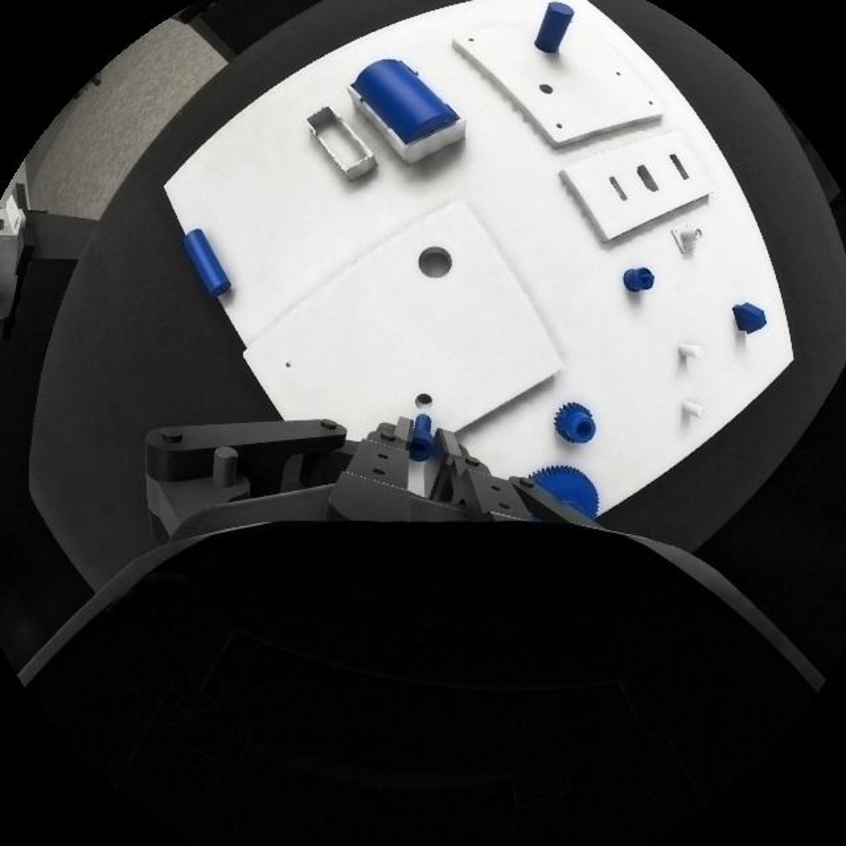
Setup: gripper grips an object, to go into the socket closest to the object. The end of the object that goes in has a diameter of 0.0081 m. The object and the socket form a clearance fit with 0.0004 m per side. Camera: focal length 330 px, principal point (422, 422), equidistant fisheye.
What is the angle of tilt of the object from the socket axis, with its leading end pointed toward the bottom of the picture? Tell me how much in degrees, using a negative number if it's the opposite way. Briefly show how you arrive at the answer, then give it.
Leading end at (423, 420)
20 mm back along its center line: (420, 440)
If it were straight, that would be at (421, 433)
The difference has a component of 7.5 px toward the bottom of the picture
At about 2.09 px/mm, that's 7.5 / 2.09 = 3.6 mm
Its back end leans asin(3.6 / 20) = 10° that way, so its leading end points toward the top of the picture
Answer: -10
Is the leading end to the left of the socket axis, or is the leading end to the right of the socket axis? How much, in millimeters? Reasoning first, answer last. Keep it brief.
Leading end at (423, 420), socket at (423, 402)
Gap along the axis ≈ 8.7 mm
Pushed straight in, it lands at (424, 416)
Its miss has a component of 0.8 px to the right
Scale that way ≈ 1.89 px/mm
Offset = 0.8 / 1.89 = 0.4 mm
Answer: Right, 0.4 mm
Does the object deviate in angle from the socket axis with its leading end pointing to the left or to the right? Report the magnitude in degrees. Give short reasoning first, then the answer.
Leading end at (423, 420)
20 mm back along its center line: (420, 440)
If it were straight, that would be at (421, 433)
The difference has a component of 1.1 px to the left
At about 2.21 px/mm, that's 1.1 / 2.21 = 0.5 mm
Its back end leans asin(0.5 / 20) = 1° that way, so its leading end points to the right
Answer: Right, 1°
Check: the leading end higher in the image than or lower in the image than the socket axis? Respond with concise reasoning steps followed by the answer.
Leading end at (423, 420), socket at (423, 402)
Gap along the axis ≈ 8.7 mm
Pushed straight in, it lands at (424, 416)
Its miss has a component of 14.1 px toward the bottom of the picture
Scale that way ≈ 1.83 px/mm
Offset = 14.1 / 1.83 = 7.7 mm
Answer: Lower
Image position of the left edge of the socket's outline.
(415, 402)
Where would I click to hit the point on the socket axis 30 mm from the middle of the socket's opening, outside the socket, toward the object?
(420, 417)
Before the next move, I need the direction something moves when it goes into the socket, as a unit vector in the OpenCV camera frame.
[0.06, -0.29, 0.96]
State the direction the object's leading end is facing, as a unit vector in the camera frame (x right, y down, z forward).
[0.08, -0.46, 0.89]
